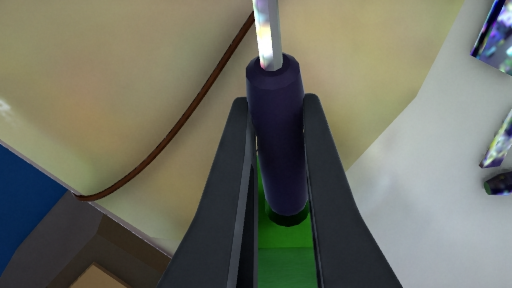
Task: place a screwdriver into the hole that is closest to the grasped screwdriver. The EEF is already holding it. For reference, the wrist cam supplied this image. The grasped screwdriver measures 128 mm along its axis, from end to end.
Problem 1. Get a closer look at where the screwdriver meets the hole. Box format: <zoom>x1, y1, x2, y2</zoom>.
<zoom>210, 120, 370, 280</zoom>
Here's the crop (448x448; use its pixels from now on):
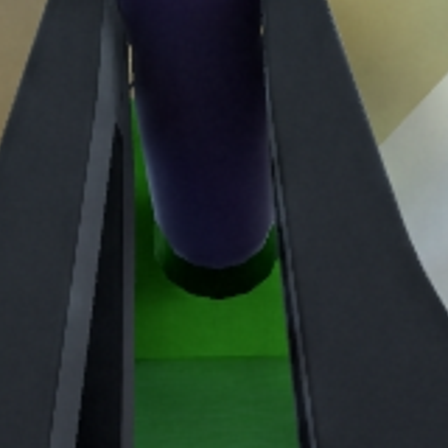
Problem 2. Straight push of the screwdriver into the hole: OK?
No. Tilt the screwdriver's back end 5 degrees to the right and 4 degrees nearer to the camera, pivoting on its leading end. Then slide it straight in.
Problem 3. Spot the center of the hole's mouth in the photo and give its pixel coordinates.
(216, 238)
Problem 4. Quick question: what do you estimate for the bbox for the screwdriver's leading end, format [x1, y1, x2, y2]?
[164, 181, 271, 275]
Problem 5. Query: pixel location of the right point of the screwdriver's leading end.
(272, 228)
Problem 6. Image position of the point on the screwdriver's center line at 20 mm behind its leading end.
(205, 117)
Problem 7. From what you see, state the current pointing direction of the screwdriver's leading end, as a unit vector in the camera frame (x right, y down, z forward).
[0.11, 0.63, 0.77]
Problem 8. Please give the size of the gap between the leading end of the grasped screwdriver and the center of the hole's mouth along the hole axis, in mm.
3
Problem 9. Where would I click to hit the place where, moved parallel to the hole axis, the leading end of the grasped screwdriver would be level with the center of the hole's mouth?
(216, 240)
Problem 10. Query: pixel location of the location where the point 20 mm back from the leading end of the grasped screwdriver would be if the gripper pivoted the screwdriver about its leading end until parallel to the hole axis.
(223, 130)
